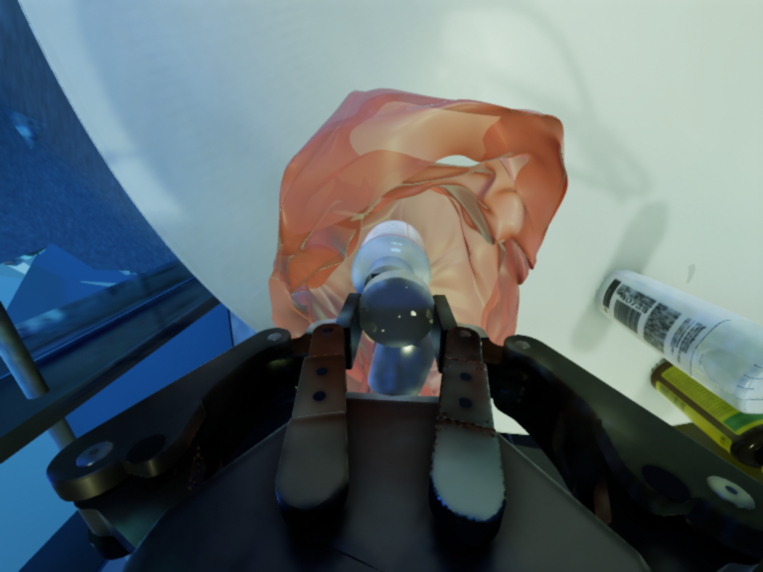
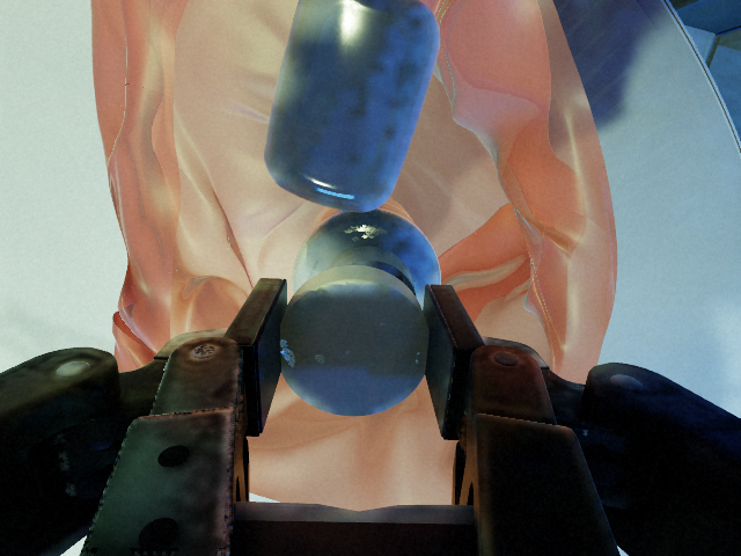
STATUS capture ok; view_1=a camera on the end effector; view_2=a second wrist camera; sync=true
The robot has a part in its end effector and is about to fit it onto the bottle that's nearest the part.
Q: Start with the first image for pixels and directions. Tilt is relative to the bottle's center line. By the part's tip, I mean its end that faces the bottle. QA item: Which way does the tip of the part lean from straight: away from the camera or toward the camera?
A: The tip leans 3° away from the camera.
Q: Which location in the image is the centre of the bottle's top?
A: [389, 289]
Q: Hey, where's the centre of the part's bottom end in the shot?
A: [396, 305]
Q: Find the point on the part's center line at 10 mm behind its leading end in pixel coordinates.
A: [396, 313]
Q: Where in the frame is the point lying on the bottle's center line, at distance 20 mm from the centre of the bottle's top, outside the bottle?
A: [387, 304]
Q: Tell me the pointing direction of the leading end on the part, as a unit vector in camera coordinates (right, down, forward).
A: [0.07, -0.35, 0.93]
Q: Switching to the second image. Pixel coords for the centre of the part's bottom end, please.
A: [354, 332]
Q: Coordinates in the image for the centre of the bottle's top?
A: [369, 307]
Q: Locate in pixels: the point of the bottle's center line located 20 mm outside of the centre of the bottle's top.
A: [371, 333]
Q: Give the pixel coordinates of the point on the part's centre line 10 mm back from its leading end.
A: [354, 350]
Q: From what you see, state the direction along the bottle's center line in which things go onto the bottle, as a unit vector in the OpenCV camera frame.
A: [-0.04, -0.30, 0.95]
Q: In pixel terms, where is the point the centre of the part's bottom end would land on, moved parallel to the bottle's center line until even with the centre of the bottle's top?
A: [354, 306]
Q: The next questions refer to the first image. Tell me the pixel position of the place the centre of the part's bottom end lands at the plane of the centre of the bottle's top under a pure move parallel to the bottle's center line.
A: [397, 289]
